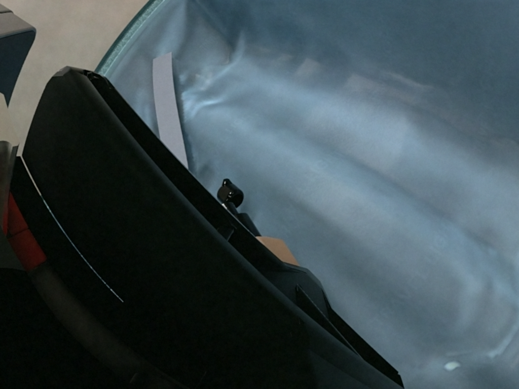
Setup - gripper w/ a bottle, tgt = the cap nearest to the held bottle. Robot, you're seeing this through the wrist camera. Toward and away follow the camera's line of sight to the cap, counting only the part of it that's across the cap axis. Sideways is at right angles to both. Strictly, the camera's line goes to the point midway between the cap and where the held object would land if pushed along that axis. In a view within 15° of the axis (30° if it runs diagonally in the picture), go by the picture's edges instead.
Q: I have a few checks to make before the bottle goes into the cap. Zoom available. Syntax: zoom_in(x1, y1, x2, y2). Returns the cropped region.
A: zoom_in(160, 140, 260, 240)
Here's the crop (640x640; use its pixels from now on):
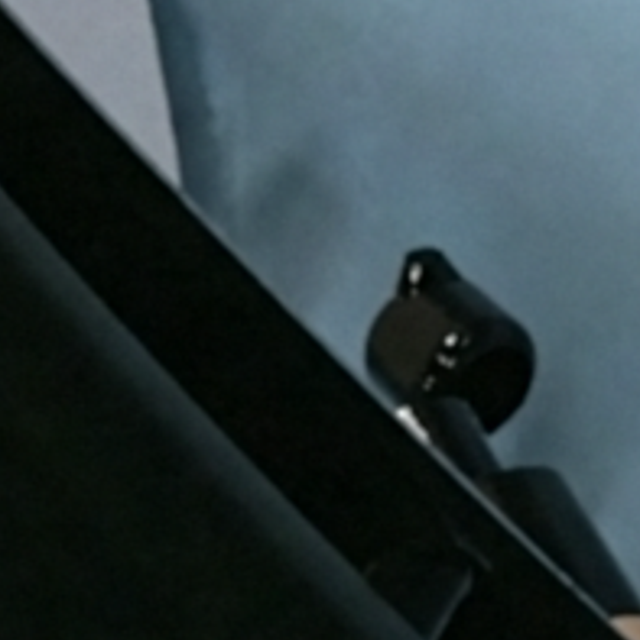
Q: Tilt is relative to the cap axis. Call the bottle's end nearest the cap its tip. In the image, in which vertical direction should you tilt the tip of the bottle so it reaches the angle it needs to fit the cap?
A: Down
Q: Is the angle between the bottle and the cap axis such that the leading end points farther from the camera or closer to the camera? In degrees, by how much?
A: Closer, 11 degrees
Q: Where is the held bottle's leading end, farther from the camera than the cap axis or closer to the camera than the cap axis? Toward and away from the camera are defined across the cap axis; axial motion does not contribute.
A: Closer
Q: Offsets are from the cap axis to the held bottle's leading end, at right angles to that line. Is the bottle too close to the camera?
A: Yes.
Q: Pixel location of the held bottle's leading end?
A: (413, 436)
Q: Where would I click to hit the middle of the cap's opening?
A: (486, 394)
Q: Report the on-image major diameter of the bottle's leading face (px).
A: 126 px
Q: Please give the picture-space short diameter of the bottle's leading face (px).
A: 56 px
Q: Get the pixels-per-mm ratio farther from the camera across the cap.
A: 6.3
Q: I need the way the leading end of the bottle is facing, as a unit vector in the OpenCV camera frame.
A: [-0.51, -0.75, 0.42]
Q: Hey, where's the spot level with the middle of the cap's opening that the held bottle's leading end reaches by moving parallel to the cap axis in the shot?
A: (386, 409)
